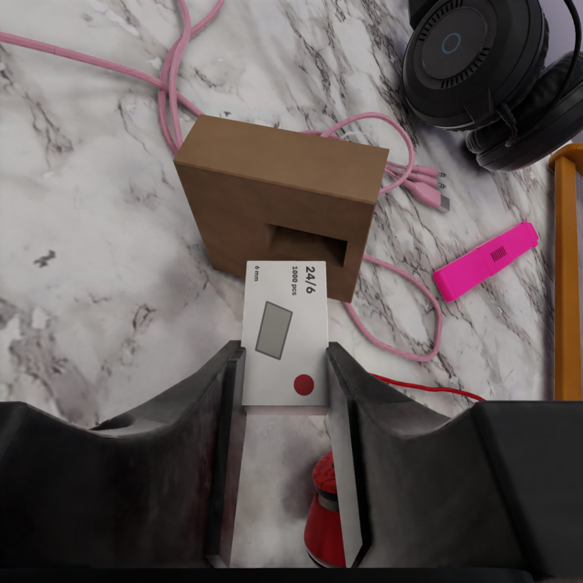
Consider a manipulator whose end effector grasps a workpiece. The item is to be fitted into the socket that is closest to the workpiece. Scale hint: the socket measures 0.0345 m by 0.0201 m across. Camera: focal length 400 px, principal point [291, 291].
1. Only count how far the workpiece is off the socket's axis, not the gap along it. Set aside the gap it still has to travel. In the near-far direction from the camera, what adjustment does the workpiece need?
Move it farther from the camera.
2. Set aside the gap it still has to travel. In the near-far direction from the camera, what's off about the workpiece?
It's too near the camera.
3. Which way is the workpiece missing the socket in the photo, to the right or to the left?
It's missing it to the left.
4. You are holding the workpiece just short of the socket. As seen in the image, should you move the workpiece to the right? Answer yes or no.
Yes
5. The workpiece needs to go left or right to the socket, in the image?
Right
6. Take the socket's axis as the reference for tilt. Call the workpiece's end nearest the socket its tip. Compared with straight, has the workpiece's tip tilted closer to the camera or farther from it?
Farther from the camera.
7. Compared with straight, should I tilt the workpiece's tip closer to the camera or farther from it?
Closer to the camera.
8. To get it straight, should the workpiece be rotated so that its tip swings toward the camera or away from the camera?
Toward the camera
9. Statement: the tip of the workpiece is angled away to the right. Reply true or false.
false
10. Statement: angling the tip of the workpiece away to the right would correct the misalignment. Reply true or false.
true
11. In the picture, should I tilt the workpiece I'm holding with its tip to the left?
No
